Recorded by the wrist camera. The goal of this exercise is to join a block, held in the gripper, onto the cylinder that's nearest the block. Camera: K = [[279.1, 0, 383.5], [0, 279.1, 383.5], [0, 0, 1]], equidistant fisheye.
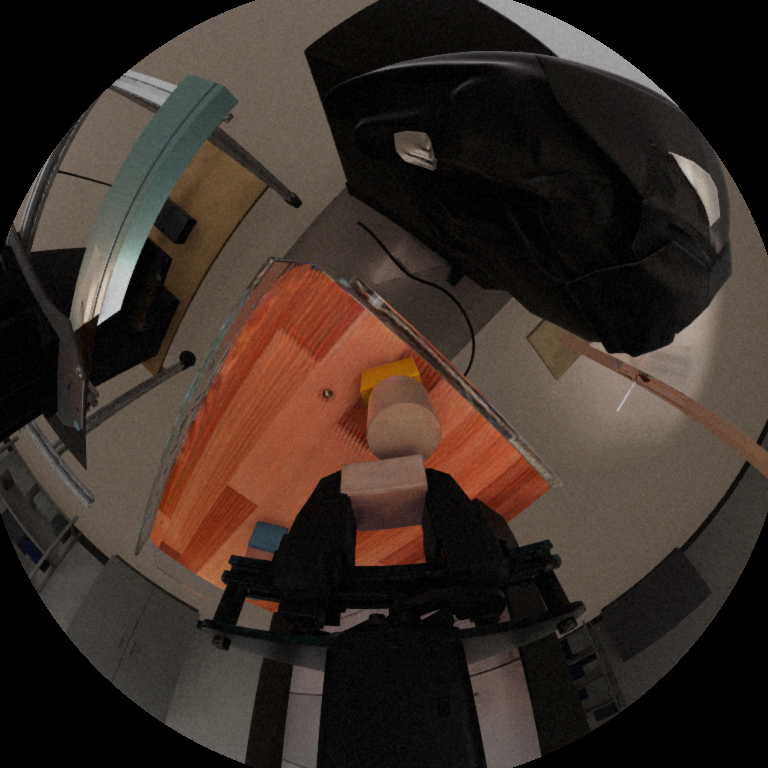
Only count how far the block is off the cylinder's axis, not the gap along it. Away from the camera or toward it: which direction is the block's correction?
Toward the camera.
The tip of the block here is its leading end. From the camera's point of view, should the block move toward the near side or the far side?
Toward the near side.
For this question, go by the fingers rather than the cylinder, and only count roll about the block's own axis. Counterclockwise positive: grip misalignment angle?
+6°
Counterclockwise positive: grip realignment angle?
-6°
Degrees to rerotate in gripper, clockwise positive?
+6°
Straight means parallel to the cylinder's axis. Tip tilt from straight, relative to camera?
12° toward the camera.
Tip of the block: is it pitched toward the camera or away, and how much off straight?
Toward, 12°
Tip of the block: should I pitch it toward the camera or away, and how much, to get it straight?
Away, 12°
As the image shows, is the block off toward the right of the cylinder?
No
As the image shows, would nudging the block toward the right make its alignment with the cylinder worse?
No
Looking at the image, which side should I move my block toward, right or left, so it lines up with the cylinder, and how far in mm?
Right, 9 mm
